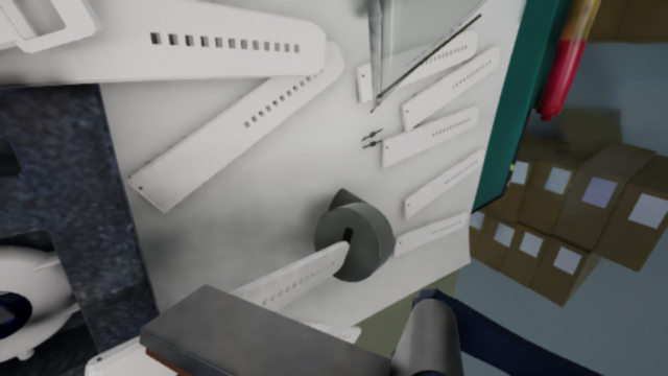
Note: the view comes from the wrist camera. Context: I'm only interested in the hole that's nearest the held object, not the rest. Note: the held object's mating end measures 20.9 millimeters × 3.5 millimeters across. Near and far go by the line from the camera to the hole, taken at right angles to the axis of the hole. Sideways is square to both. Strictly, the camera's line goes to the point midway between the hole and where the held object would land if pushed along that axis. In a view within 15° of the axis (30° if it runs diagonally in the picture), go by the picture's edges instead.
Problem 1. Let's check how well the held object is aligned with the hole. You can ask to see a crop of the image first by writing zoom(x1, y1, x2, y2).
zoom(230, 160, 380, 310)
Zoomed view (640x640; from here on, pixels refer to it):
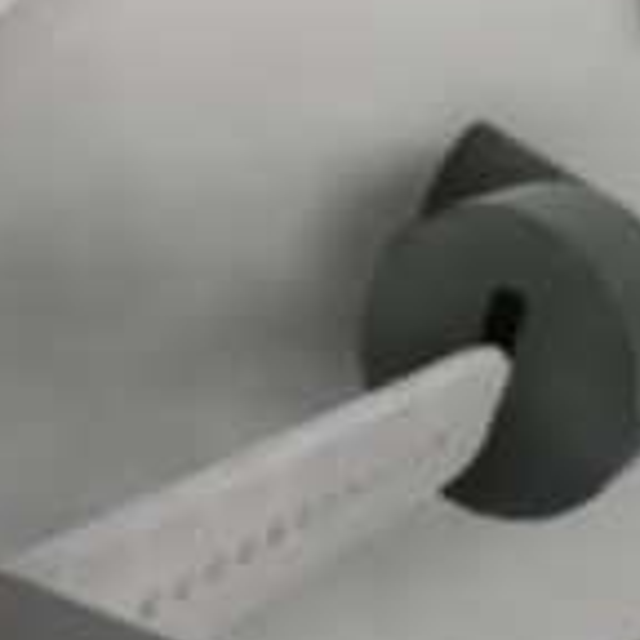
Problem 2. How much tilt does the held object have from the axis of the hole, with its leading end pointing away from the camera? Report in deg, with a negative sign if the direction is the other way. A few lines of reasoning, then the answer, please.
If it were straight, the held object would be seen about 33° from end-on
It's seen about 34° from end-on
Its rear end leans 34 - 33 = 1° away from the camera, so its leading end points toward the camera
Answer: -1
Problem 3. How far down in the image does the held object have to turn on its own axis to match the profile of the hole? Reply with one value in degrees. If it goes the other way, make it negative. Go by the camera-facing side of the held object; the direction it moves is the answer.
-3
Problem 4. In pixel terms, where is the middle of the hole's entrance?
[490, 363]
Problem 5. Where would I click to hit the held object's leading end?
[493, 397]
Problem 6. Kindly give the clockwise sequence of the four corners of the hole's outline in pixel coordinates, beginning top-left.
[497, 281], [529, 297], [482, 443], [452, 426]
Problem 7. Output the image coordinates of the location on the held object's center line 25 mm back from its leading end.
[390, 455]
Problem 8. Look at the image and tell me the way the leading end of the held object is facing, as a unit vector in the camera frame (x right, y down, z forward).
[0.52, -0.09, 0.85]
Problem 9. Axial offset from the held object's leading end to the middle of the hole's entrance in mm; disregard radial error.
0.9 mm
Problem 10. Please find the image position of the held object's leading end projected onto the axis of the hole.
[486, 365]
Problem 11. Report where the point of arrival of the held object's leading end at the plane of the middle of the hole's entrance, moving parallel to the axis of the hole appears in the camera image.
[497, 395]
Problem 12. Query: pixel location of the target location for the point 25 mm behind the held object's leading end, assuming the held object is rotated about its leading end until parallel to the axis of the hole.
[393, 456]
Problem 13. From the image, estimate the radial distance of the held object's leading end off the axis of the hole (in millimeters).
4.4 mm
